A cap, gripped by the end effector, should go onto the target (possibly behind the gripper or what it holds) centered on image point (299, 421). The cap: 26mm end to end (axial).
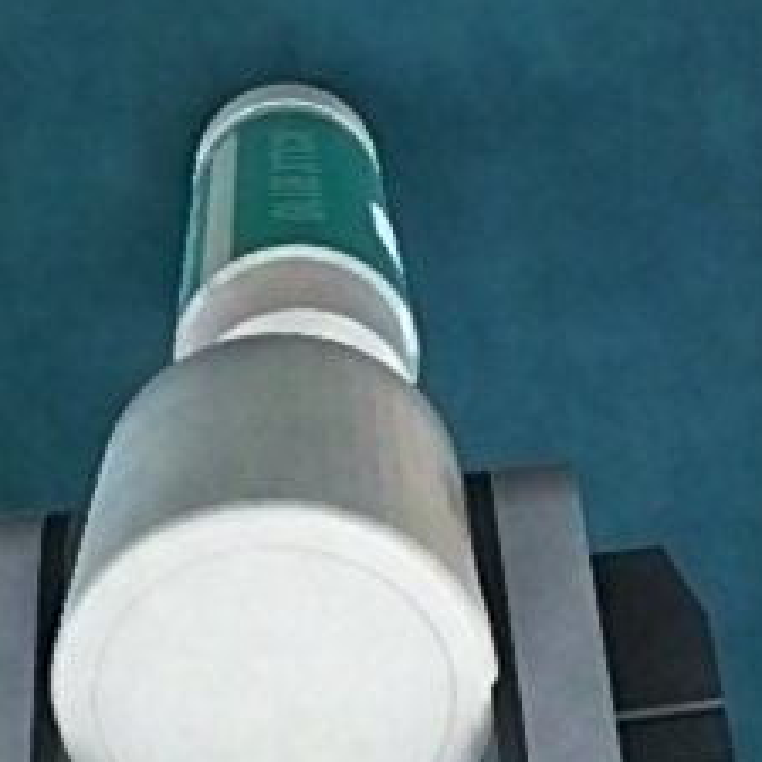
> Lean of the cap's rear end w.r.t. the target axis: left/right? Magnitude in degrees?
left, 1°
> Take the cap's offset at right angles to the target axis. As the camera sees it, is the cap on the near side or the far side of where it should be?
the near side
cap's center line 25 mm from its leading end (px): (274, 696)
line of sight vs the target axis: 25°
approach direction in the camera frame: [0.00, -0.34, 0.94]
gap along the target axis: 36.5 mm
